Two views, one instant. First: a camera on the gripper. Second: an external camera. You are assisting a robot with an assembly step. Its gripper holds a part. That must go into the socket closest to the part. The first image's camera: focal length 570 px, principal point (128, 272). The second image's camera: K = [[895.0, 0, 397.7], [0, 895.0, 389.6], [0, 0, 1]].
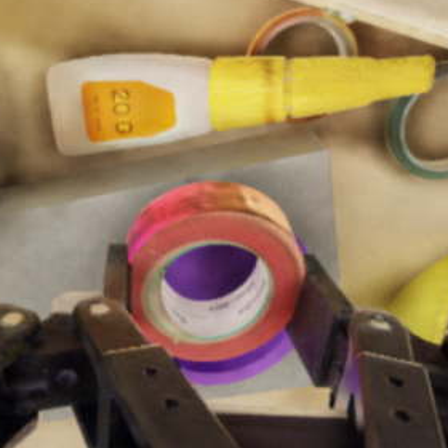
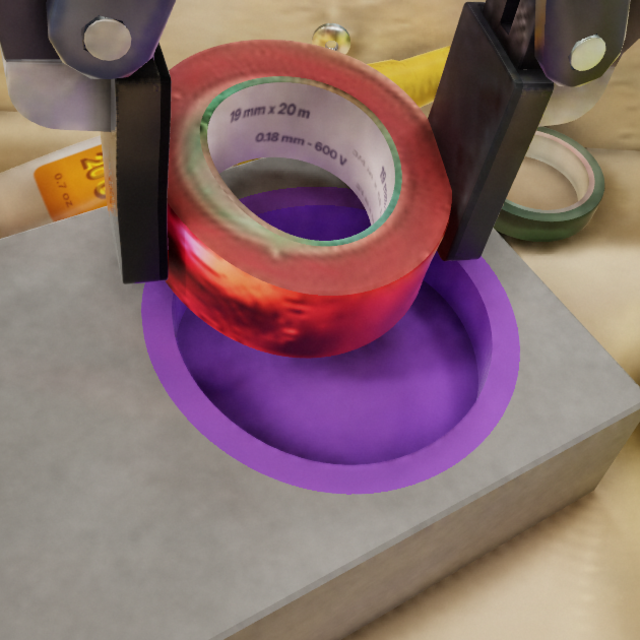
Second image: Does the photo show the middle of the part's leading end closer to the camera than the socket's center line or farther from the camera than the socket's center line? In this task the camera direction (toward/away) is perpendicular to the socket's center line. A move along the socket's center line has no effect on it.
farther

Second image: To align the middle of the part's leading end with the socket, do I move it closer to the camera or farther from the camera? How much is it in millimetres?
closer, 15.2 mm
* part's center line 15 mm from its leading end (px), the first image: (212, 288)
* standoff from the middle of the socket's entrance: 5.3 mm
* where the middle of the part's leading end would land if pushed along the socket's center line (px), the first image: (206, 251)
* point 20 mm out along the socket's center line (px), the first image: (217, 335)

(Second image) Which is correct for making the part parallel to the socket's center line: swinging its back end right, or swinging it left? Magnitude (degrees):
left, 7°

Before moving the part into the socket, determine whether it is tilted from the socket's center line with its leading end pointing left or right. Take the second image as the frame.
left

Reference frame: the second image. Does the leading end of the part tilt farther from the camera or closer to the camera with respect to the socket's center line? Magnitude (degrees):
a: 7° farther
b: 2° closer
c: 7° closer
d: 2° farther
a
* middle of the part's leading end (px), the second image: (288, 229)
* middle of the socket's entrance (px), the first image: (212, 301)
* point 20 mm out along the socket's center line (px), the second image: (347, 238)
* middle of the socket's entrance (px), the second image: (335, 321)
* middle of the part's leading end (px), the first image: (206, 258)
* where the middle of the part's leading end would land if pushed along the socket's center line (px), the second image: (287, 250)

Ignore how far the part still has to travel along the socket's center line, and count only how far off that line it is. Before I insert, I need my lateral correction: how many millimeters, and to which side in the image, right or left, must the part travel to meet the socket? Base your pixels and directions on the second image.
9.6 mm, right

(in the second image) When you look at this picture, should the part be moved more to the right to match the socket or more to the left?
right
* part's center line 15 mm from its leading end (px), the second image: (303, 172)
